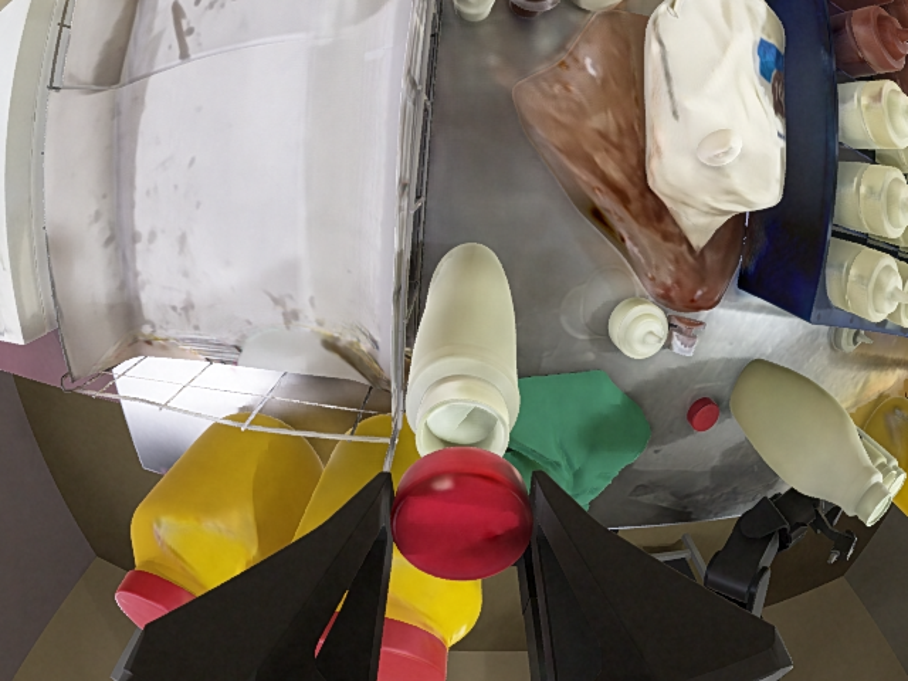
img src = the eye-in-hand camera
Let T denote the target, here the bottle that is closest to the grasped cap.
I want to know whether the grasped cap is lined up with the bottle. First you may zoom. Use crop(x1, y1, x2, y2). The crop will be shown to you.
crop(300, 360, 580, 640)
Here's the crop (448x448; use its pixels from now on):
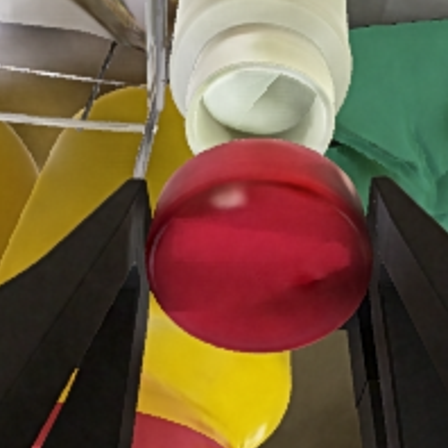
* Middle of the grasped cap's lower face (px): (259, 231)
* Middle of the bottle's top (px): (259, 128)
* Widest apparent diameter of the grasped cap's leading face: 211 px
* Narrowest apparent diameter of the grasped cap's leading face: 172 px
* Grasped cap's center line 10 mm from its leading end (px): (258, 263)
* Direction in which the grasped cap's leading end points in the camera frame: [0.03, -0.18, 0.98]
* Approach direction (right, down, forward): [0.02, -0.36, 0.93]
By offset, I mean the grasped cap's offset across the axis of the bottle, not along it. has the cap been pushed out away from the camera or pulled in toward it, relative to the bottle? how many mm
pushed out away from the camera, 2.2 mm
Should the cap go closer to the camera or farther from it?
Closer
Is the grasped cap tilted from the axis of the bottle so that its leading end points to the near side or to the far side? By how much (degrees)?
10° to the far side
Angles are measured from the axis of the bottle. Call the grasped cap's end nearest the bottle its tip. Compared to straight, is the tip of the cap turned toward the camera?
No
